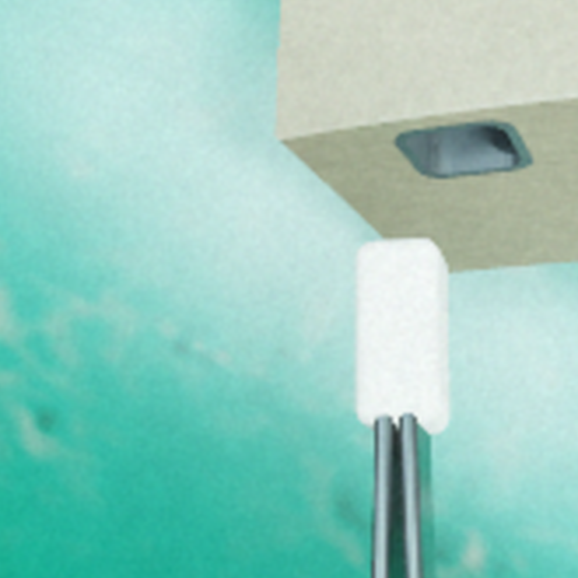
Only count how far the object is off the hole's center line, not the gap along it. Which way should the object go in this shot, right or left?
It should go right.
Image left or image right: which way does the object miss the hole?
Image left
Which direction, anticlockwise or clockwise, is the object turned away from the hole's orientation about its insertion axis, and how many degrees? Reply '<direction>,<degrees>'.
clockwise,7.7
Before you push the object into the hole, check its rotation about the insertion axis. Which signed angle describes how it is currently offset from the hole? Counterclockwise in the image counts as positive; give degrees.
-7.7°
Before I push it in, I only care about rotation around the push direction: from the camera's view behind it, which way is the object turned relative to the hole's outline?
Clockwise
